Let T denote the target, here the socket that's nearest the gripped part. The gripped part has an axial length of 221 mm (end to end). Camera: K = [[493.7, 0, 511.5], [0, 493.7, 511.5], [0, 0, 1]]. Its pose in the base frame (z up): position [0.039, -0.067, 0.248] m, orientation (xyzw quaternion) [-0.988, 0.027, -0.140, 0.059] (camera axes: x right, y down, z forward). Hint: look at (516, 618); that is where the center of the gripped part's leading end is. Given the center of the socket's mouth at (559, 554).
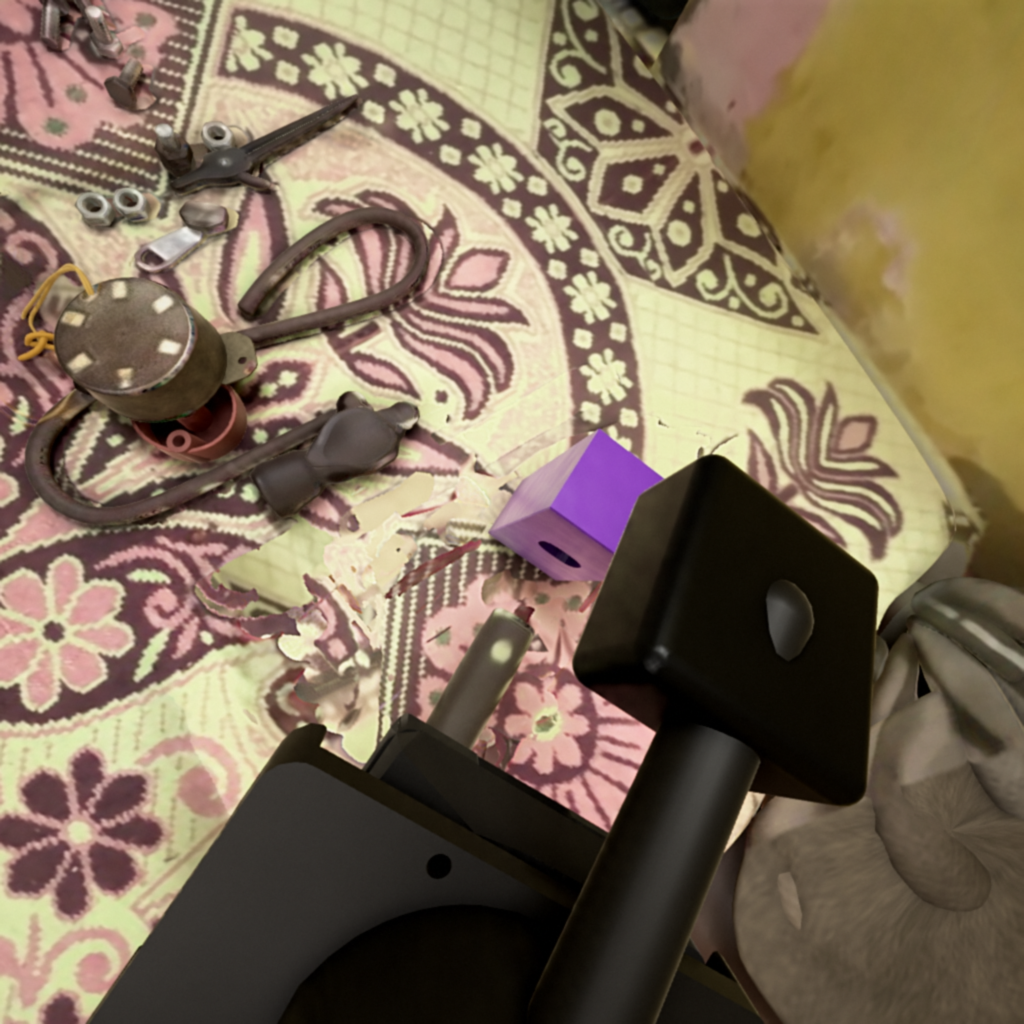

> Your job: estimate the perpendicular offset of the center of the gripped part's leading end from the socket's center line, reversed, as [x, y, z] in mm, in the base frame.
[3.3, -2.5, -8.6]
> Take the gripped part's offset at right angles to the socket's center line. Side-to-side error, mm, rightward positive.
-1.6 mm
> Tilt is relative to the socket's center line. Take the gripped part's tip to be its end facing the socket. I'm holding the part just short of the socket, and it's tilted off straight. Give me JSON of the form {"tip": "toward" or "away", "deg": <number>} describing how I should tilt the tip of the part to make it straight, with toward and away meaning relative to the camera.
{"tip": "toward", "deg": 4}
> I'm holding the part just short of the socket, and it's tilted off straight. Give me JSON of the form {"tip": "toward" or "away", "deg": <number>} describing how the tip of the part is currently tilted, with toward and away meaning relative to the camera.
{"tip": "away", "deg": 4}
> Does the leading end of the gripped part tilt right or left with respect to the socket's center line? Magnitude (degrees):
Left, 1°
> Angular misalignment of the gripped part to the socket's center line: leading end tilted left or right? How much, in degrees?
Left, 1°
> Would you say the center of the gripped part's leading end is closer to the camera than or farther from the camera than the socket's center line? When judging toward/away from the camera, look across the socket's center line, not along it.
Closer
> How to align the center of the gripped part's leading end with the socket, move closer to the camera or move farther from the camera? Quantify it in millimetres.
Farther, 9.4 mm
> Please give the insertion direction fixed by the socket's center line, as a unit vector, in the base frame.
[0.61, 0.79, 0.00]
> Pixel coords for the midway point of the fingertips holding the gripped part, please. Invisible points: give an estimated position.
(434, 752)
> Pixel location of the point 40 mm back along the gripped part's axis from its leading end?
(461, 714)
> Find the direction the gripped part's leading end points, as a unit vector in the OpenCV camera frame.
[0.50, -0.80, 0.33]
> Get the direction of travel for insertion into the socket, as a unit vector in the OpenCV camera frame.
[0.53, -0.81, 0.26]
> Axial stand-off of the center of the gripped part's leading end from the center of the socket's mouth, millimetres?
33.3 mm
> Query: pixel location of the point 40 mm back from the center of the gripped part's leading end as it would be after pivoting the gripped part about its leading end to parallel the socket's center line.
(459, 712)
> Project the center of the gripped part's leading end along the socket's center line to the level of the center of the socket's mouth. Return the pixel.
(558, 548)
